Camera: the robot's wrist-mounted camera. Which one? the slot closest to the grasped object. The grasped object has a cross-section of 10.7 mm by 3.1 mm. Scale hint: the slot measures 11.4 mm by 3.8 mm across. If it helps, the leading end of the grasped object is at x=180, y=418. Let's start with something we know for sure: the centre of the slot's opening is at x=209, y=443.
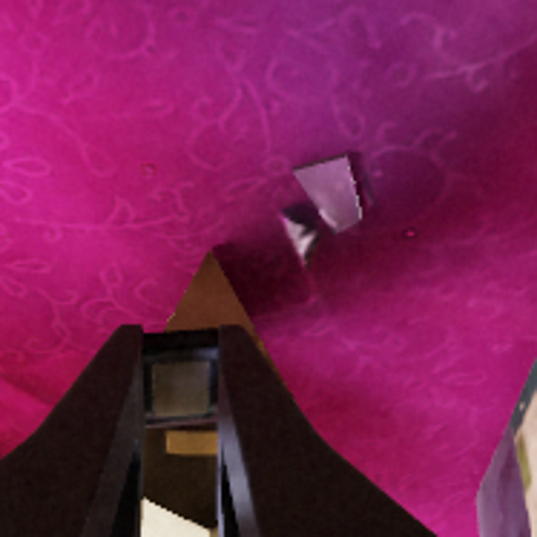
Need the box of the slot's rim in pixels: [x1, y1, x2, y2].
[167, 431, 251, 454]
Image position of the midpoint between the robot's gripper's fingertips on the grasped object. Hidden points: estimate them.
x=181, y=360
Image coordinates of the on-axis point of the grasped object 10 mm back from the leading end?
x=179, y=369
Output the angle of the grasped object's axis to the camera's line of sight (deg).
38
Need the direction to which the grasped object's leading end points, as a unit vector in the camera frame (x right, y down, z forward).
[0.01, 0.86, 0.50]
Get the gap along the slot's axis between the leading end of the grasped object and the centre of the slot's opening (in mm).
3
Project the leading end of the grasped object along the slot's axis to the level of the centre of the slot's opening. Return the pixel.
x=180, y=431
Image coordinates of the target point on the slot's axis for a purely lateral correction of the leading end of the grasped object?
x=209, y=430
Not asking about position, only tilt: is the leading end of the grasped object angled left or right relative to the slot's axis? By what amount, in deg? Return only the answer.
0°
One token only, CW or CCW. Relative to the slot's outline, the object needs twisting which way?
CW
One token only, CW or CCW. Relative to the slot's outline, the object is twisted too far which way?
CCW
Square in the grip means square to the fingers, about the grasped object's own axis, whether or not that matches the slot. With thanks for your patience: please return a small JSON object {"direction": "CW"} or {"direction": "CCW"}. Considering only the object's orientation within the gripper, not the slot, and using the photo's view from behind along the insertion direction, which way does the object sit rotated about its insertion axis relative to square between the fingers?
{"direction": "CCW"}
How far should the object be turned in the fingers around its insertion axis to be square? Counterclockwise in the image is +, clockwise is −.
-7°
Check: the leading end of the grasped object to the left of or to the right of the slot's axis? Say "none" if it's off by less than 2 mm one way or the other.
left
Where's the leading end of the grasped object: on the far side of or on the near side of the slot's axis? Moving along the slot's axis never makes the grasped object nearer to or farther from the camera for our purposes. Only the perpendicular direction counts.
far side
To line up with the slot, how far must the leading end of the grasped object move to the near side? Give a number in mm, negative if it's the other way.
2
